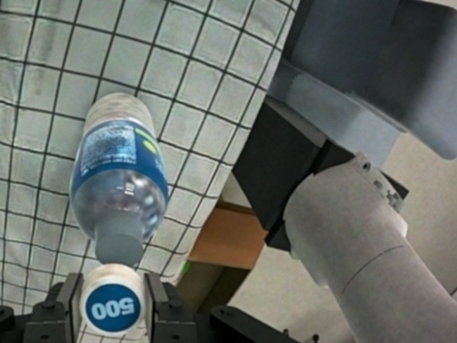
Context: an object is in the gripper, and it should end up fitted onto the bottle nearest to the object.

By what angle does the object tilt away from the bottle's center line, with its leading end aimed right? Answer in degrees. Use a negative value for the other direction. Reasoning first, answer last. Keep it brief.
Leading end at (113, 293)
10 mm back along its center line: (113, 302)
If it were straight, that would be at (113, 309)
The difference has a component of 0.1 px right
At about 2.13 px/mm, that's 0.1 / 2.13 = 0.0 mm
Its tail end leans asin(0.0 / 10) = 0° that way
Answer: 0

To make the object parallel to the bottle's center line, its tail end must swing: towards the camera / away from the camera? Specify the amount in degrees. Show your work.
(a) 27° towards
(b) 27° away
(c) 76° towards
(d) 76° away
Leading end at (113, 293)
10 mm back along its center line: (113, 302)
If it were straight, that would be at (113, 309)
The difference has a component of 5.8 px towards the camera
At about 1.27 px/mm, that's 5.8 / 1.27 = 4.6 mm
Its tail end leans asin(4.6 / 10) = 27° that way, so its leading end points away from the camera
Answer: b

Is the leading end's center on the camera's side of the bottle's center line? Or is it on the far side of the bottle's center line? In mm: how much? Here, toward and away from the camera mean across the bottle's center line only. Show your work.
Leading end at (113, 293), bottle at (119, 252)
Gap along the axis ≈ 18.1 mm
Pushed straight on, it lands at (113, 267)
Its miss has a component of 14.8 px away from the camera
Scale that way ≈ 1.36 px/mm
Offset = 14.8 / 1.36 = 10.9 mm
Answer: far side, 10.9 mm

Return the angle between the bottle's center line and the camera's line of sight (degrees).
43°

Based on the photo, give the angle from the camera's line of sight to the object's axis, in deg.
24°

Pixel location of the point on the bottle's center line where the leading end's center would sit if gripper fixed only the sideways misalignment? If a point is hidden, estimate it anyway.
(119, 278)
